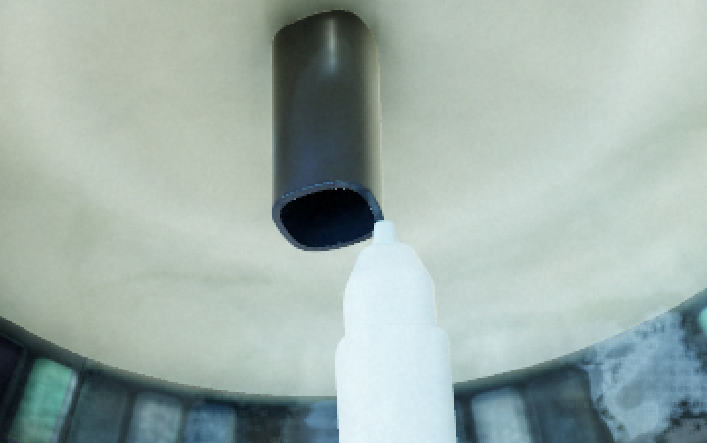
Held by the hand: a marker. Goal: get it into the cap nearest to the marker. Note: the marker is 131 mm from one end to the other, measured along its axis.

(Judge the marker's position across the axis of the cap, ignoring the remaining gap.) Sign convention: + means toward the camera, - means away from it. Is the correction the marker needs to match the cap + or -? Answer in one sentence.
The correction is +.

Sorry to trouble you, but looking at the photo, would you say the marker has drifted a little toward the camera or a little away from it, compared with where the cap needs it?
away

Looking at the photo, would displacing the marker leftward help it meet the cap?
Yes

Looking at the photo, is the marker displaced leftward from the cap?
No

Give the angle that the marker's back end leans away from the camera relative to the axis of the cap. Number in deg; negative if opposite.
-1.2
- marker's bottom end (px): [383, 222]
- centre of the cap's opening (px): [328, 218]
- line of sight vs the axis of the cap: 54.6 degrees
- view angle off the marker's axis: 53.9 degrees

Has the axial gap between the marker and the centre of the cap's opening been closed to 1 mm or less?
yes
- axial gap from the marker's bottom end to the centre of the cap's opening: 0.4 mm
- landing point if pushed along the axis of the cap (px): [383, 221]
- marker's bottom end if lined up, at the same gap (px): [328, 220]
